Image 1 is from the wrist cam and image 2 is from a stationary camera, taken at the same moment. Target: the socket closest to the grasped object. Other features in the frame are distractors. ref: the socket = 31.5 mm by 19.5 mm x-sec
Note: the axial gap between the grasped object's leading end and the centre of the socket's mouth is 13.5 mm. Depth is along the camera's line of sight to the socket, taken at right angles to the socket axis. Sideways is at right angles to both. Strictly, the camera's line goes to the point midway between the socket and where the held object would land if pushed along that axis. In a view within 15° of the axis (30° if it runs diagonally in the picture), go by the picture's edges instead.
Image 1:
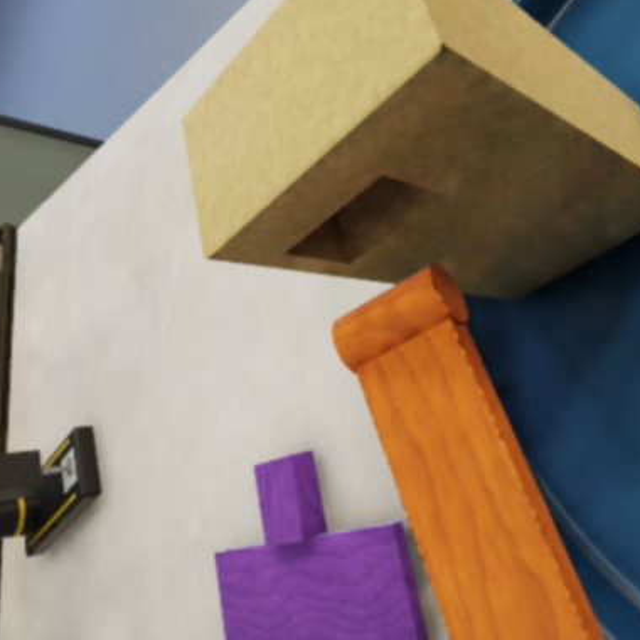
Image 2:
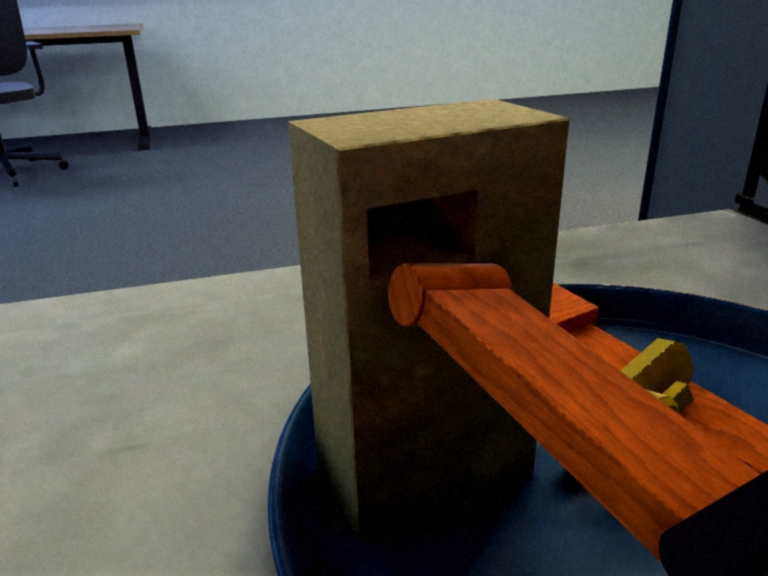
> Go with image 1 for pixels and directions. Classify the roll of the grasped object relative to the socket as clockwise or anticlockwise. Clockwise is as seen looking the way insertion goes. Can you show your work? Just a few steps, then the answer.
Across its leading end, its midline runs from [341, 318] to [437, 263]
Matched to the socket, that would run from [349, 319] to [430, 261]
So it's rolled about 13° clockwise
Answer: clockwise

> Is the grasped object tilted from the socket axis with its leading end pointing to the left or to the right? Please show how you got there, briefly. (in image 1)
Leading end at [387, 291]
50 mm back along its center line: [482, 530]
If it were straight, that would be at [461, 539]
The difference has a component of 22.9 px to the right
At about 5.45 px/mm, that's 22.9 / 5.45 = 4.2 mm
Its back end leans asin(4.2 / 50) = 5° that way, so its leading end points to the left
Answer: left

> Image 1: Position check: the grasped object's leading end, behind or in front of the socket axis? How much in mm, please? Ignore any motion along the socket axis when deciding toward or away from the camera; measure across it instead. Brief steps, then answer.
Image 1: leading end at [387, 291], socket at [364, 224]
Image 2: leading end at [435, 280], socket at [424, 235]
Let g be the gap along the axis, d the offset away from image 1's camera, and s the offset to the right in image 1
s ≈ 0.7 mm
In image 1 it looks 15.4 mm out along the axis: 0.89 g + 0.46 d = 15.4
In image 2 it looks 7.6 mm across the axis (down is positive): 1.0 d = 7.6
Solving: g = 13.4 mm, d = 7.6 mm
Answer: 7.6 mm behind

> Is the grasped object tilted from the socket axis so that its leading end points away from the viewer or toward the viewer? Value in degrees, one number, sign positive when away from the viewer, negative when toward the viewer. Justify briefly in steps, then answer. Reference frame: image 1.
If it were straight, the grasped object would be seen about 69° from end-on
It's seen about 72° from end-on
Its back end leans 72 - 69 = 3° away from the viewer, so its leading end points toward the viewer
Answer: -3
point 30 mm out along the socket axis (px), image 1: [403, 356]
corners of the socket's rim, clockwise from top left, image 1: [284, 253], [382, 174], [445, 195], [349, 264]
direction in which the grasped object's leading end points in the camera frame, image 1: [-0.36, -0.85, 0.38]
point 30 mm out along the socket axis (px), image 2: [489, 278]
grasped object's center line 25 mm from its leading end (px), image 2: [496, 332]
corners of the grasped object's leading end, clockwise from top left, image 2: [393, 264], [482, 264], [472, 295], [385, 297]
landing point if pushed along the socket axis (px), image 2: [409, 261]
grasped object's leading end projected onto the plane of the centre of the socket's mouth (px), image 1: [371, 238]
